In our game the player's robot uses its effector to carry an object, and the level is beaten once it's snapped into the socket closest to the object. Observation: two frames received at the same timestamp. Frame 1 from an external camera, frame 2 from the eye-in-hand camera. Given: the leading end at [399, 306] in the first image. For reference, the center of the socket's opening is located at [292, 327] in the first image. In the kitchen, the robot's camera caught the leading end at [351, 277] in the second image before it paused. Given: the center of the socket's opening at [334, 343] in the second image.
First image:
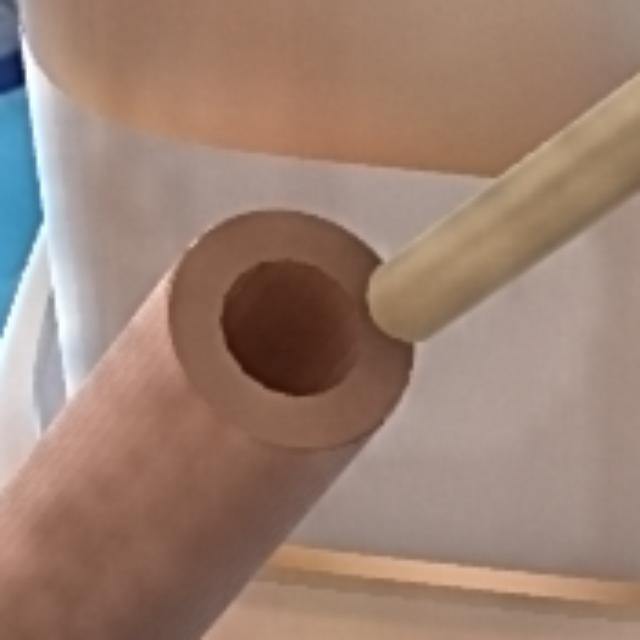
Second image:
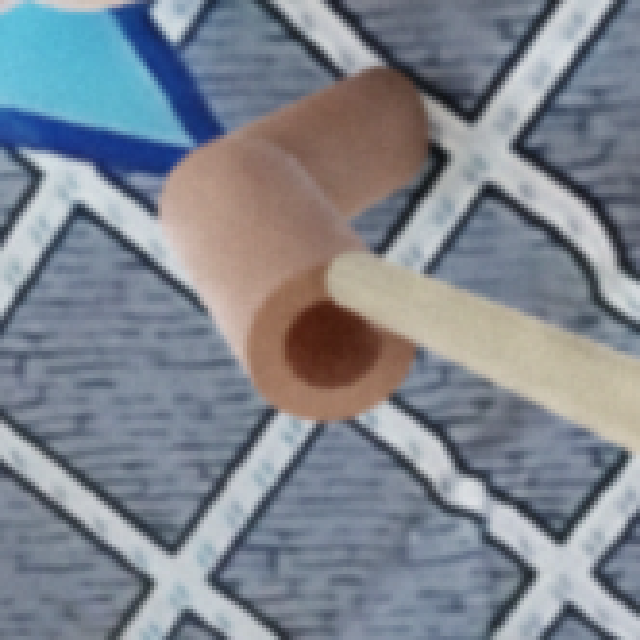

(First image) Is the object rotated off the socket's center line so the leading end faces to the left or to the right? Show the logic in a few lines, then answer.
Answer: Leading end at [399, 306]
30 mm back along its center line: [631, 140]
If it were straight, that would be at [551, 123]
The difference has a component of 84.3 px to the right
At about 15.34 px/mm, that's 84.3 / 15.34 = 5.5 mm
Its rear end leans asin(5.5 / 30) = 11° that way, so its leading end points to the left
=> left
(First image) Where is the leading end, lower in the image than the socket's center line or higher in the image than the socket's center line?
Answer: higher
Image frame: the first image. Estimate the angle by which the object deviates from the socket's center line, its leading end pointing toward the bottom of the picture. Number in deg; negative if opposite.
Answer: 0
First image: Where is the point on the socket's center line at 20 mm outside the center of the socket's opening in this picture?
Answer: [389, 207]
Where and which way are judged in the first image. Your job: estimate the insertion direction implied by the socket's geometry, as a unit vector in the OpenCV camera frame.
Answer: [-0.35, 0.38, 0.86]
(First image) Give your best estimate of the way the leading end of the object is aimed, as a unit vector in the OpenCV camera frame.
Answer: [-0.51, 0.35, 0.79]
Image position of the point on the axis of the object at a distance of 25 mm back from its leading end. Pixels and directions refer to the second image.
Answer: [444, 319]
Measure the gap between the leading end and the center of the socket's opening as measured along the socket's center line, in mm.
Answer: 0.9
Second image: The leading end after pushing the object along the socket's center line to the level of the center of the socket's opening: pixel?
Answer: [349, 274]
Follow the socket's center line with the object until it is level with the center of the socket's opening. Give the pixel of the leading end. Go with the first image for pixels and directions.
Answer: [394, 311]
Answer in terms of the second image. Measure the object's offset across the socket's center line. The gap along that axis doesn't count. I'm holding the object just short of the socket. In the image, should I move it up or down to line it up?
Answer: down
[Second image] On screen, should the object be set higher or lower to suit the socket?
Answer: lower
